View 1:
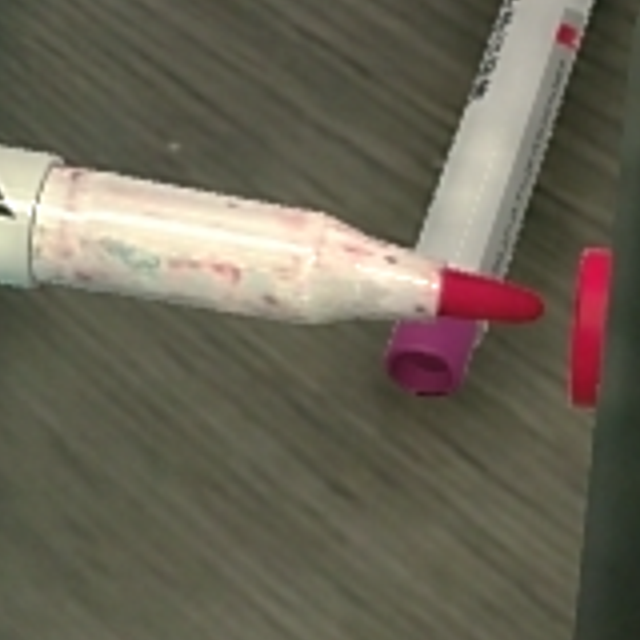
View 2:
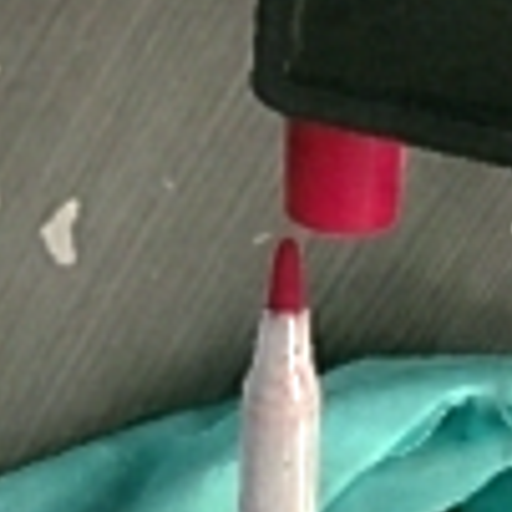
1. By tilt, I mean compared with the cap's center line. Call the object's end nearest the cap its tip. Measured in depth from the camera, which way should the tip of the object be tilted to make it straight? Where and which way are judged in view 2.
Toward the camera
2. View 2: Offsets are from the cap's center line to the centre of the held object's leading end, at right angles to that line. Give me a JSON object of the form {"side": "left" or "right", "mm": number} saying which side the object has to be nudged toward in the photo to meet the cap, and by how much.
{"side": "right", "mm": 5}
